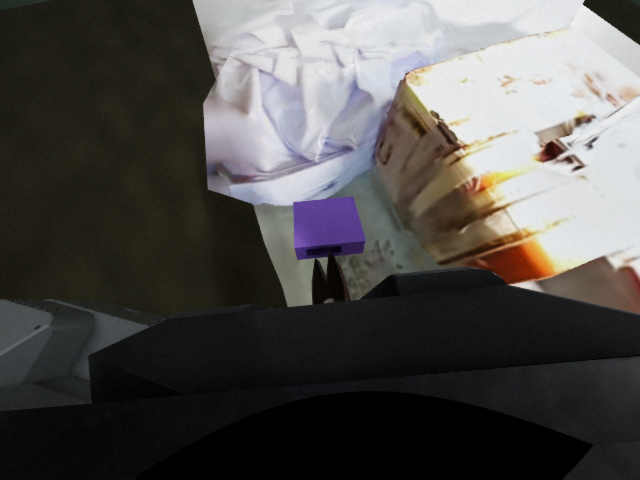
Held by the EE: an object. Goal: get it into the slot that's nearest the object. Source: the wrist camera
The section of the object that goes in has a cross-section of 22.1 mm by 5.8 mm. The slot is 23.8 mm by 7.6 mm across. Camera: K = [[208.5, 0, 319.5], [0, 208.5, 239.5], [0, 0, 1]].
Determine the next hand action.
Turn the object 30° clockwise, as seen from its tail end. Then push it straight in.

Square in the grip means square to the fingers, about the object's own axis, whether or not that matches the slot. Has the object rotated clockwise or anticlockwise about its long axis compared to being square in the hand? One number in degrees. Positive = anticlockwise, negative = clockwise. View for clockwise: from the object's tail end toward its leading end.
+27

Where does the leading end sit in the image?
(324, 255)

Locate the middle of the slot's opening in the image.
(323, 251)

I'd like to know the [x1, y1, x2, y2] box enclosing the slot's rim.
[305, 245, 341, 255]

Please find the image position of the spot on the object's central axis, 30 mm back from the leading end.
(330, 298)

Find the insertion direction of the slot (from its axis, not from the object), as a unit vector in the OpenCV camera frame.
[-0.09, -0.78, 0.61]

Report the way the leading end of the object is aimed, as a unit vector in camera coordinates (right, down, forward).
[-0.10, -0.78, 0.62]

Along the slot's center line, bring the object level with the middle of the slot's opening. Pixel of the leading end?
(323, 251)
